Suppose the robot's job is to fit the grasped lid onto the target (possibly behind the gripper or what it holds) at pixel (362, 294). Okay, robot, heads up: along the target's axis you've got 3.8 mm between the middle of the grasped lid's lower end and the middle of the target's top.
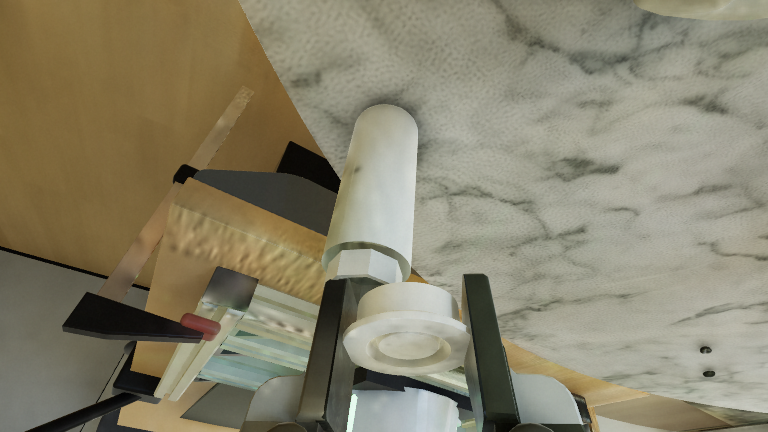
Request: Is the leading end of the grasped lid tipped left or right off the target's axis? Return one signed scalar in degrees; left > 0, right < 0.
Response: 3

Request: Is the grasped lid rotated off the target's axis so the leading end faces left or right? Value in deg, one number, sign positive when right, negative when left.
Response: -3

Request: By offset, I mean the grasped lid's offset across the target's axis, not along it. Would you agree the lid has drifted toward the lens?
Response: Yes

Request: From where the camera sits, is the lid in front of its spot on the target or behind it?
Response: in front

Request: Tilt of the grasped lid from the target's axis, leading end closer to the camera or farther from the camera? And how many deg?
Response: farther, 3°

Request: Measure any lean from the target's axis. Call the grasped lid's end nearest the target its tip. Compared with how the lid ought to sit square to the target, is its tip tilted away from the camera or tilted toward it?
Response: Away from the camera
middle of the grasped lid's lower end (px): [407, 309]
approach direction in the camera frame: [0.09, -0.75, 0.65]
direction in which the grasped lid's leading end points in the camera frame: [0.03, -0.72, 0.69]
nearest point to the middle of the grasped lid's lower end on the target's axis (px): [360, 305]
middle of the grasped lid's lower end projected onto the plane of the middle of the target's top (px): [408, 297]
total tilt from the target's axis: 5°
